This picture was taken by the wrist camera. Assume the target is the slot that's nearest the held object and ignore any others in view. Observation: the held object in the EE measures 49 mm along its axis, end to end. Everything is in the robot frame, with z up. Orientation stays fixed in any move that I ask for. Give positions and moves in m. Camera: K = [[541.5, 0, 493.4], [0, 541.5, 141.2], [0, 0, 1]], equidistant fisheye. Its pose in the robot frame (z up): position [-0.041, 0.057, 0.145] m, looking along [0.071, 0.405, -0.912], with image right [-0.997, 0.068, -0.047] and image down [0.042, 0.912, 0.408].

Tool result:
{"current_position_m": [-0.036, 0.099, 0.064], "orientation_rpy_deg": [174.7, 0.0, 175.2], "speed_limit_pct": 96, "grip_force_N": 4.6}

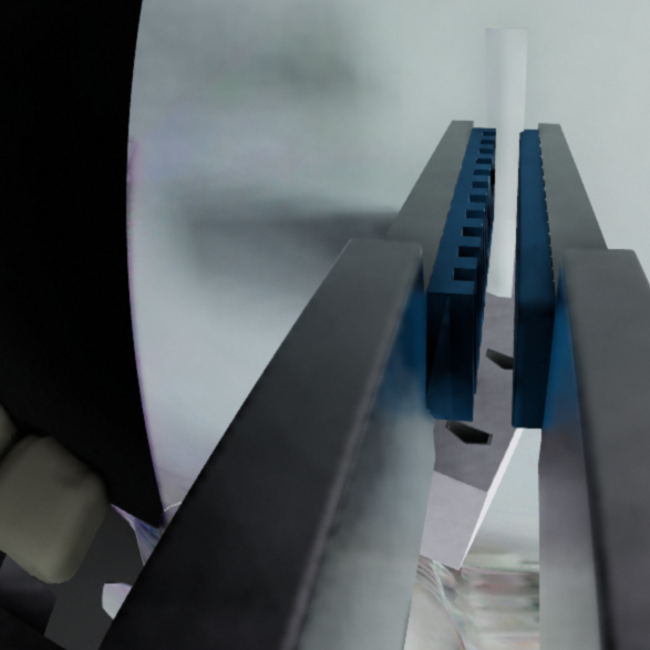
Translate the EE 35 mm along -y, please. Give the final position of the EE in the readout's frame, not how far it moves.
[-0.036, 0.064, 0.064]
